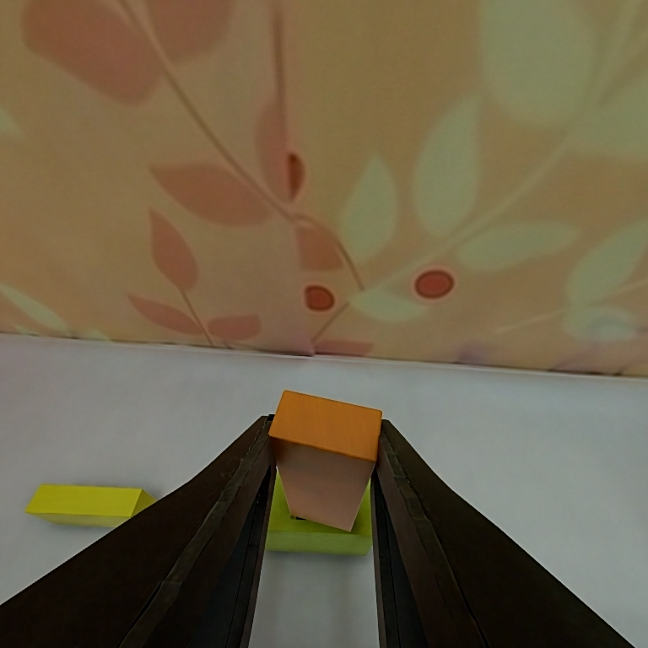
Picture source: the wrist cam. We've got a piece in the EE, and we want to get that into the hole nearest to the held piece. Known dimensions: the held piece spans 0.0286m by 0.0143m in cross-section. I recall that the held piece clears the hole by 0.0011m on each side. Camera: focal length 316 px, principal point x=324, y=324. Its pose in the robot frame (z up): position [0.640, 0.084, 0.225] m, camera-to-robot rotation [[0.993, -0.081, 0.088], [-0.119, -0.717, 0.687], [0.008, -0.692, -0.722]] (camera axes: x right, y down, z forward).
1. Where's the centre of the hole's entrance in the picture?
x=323, y=501
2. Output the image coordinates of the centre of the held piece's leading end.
x=323, y=506
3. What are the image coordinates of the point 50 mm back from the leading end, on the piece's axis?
x=324, y=471
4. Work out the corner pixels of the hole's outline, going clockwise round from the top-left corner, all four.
x=294, y=481, x=355, y=484, x=355, y=522, x=290, y=519
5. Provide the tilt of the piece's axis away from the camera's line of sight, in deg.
13°
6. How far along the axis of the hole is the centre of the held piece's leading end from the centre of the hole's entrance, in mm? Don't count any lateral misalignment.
Can't tell exactly when looking along the axis: roughly 0 to 9 mm. A look from the side would help.
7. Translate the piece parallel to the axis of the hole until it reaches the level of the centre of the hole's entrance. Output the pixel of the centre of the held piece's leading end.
x=323, y=507
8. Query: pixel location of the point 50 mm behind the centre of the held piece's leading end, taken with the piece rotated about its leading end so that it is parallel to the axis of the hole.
x=324, y=468
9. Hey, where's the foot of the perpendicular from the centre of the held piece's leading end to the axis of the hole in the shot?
x=323, y=500
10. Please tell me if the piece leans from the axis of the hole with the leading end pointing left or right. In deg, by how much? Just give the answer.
0°
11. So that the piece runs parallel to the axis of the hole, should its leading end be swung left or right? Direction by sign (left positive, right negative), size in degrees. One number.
0
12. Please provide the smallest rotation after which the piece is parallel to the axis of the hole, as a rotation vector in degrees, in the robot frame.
[-1, 0, 0]
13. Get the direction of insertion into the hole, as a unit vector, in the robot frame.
[0.00, 0.00, -1.00]
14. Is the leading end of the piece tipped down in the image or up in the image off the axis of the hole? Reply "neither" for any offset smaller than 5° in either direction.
neither
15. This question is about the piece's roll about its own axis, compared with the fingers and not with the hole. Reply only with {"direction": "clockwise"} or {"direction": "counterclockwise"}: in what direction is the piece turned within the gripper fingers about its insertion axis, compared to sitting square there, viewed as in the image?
{"direction": "clockwise"}
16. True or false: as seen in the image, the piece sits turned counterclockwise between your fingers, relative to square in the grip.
False
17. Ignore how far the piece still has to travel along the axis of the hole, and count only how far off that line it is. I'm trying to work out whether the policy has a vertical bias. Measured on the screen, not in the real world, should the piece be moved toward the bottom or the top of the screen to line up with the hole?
Top
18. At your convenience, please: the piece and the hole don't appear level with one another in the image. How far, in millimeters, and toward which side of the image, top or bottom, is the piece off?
Toward the bottom, 2.8 mm
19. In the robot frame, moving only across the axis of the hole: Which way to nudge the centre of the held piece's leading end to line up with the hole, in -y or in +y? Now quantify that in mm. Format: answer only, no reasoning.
+y, 2.7 mm
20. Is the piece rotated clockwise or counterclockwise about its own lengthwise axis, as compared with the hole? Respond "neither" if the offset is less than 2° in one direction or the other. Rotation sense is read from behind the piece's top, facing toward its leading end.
clockwise
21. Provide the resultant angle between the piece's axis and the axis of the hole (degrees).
1°
